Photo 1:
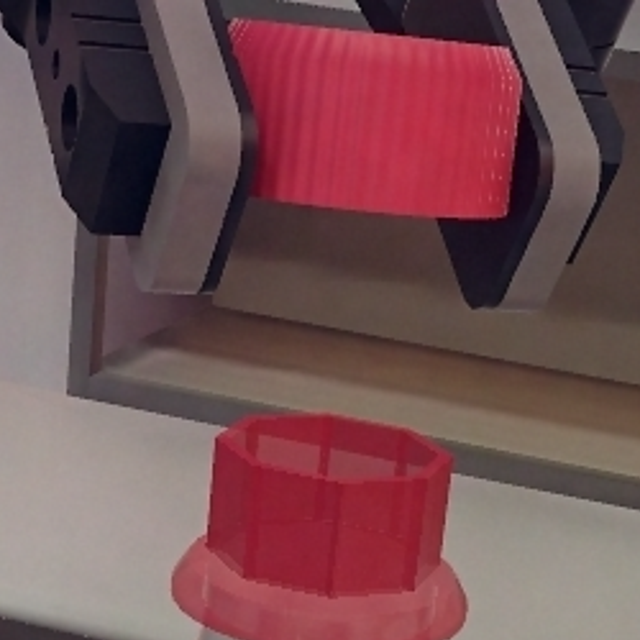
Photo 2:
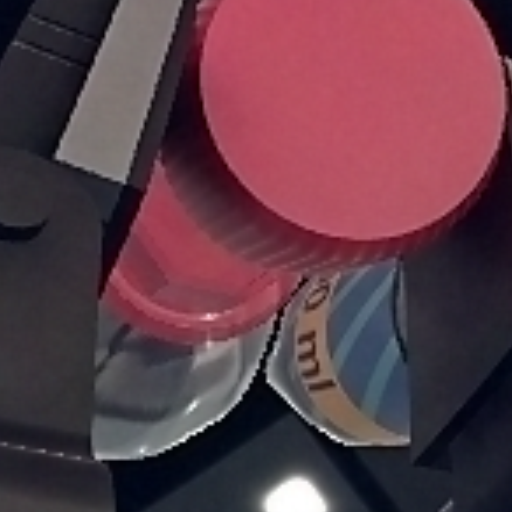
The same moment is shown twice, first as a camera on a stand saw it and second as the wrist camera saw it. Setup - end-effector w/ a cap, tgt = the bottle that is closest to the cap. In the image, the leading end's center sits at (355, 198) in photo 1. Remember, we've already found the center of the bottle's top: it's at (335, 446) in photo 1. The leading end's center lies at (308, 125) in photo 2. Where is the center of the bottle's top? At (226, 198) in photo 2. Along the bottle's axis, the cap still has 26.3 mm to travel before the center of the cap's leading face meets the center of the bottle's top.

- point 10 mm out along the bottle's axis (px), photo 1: (344, 353)
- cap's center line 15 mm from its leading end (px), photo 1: (370, 44)
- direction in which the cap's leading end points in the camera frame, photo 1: [-0.10, 0.96, 0.25]
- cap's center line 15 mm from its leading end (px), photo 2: (355, 85)
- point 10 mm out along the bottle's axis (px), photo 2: (249, 176)
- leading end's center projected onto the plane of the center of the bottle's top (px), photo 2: (237, 191)
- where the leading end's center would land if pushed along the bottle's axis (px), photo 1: (329, 450)
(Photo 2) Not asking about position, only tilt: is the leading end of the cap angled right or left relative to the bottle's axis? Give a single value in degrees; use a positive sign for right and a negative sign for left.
3.4
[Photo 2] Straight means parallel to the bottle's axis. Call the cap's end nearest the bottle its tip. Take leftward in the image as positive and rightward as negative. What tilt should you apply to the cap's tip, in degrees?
3.4°
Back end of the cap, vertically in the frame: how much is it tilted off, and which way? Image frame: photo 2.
5.1°, down
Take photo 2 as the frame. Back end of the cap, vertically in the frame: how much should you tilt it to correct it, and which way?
5.1°, up
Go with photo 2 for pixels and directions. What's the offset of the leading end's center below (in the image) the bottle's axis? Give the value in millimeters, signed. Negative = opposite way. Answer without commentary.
-1
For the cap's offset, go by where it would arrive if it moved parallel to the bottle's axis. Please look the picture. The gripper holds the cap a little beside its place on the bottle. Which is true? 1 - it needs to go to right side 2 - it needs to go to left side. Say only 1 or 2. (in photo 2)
2
